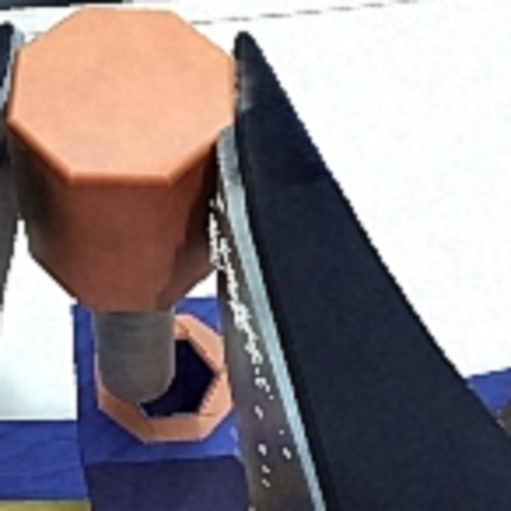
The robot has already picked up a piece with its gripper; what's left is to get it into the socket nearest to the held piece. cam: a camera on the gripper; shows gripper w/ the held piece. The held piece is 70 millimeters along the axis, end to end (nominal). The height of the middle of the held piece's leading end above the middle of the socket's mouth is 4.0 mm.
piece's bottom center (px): (137, 383)
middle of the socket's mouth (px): (167, 376)
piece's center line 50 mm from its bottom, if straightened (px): (131, 218)
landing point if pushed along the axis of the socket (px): (137, 392)
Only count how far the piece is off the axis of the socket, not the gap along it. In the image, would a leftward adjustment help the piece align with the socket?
No
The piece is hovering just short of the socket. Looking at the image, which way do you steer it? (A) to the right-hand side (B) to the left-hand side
A
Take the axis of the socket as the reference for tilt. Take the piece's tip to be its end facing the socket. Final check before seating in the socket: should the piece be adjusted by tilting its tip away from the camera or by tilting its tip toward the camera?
It should be adjusted by tilting its tip 2° away from the camera.
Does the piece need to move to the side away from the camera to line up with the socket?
Yes
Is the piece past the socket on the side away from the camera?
No
